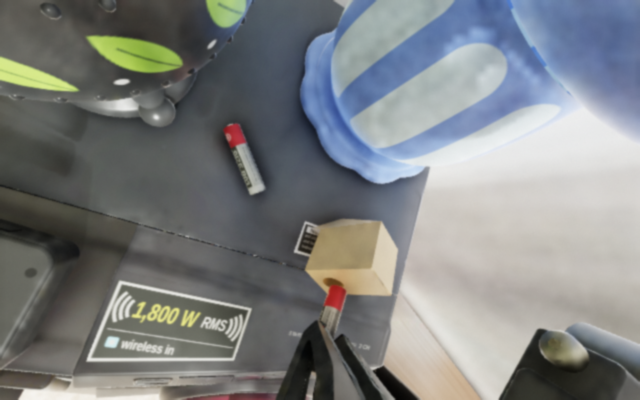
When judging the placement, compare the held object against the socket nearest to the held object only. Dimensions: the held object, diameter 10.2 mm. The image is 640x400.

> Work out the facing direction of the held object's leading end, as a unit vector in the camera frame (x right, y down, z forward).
[0.33, -0.70, 0.63]
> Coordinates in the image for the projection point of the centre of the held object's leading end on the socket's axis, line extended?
[333, 284]
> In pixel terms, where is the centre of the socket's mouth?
[333, 283]
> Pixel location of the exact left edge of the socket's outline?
[322, 280]
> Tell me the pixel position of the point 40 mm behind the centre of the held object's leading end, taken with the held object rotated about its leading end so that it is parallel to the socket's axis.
[317, 363]
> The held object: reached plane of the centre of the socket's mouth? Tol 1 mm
Yes
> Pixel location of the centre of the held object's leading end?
[339, 287]
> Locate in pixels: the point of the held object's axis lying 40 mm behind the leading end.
[315, 363]
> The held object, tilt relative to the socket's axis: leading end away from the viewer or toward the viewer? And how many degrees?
Toward, 1°
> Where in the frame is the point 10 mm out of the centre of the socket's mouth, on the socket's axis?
[328, 300]
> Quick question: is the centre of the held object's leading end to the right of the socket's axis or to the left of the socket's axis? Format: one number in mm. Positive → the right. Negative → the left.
3.7
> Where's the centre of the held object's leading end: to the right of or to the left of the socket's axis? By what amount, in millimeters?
Right, 3.7 mm
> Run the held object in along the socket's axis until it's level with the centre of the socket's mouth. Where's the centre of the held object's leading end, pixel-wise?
[339, 286]
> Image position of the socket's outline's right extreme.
[344, 287]
